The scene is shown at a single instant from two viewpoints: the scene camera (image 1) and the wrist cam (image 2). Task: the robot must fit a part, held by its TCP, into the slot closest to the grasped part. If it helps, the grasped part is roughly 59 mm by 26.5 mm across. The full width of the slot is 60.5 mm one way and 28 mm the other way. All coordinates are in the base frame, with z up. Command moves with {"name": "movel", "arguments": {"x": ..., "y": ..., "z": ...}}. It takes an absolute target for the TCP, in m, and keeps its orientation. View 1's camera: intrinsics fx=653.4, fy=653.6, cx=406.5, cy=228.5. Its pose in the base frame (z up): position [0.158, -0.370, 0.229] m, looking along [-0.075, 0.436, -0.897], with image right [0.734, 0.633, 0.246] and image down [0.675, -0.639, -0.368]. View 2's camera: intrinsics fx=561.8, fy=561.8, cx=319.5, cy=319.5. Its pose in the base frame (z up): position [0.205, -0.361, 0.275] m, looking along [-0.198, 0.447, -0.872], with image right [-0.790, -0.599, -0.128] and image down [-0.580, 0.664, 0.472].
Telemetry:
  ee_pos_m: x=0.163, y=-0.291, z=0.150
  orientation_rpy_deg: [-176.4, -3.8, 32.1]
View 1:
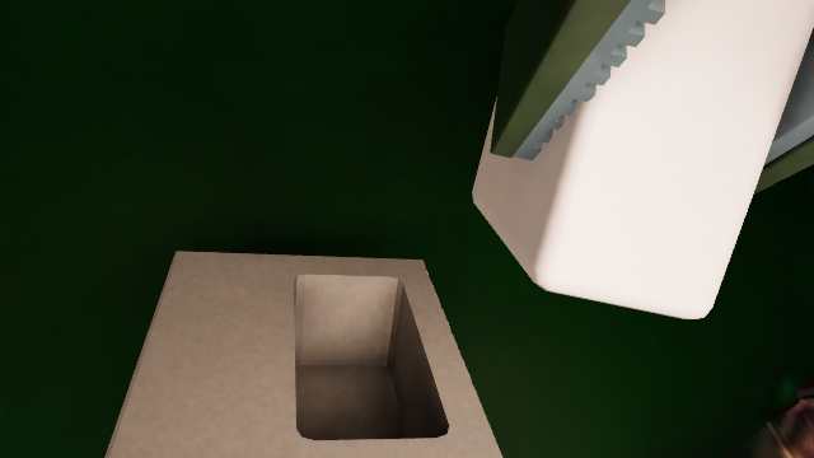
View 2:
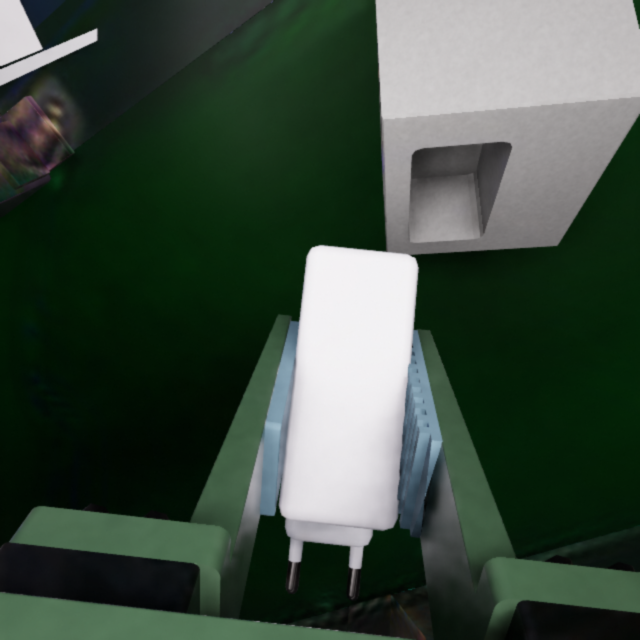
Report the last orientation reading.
[-176.4, -3.8, 32.1]

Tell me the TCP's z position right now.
0.150 m

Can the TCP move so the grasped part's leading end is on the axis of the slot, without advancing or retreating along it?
{"name": "movel", "arguments": {"x": 0.130, "y": -0.301, "z": 0.134}}

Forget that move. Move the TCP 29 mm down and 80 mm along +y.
{"name": "movel", "arguments": {"x": 0.163, "y": -0.211, "z": 0.121}}
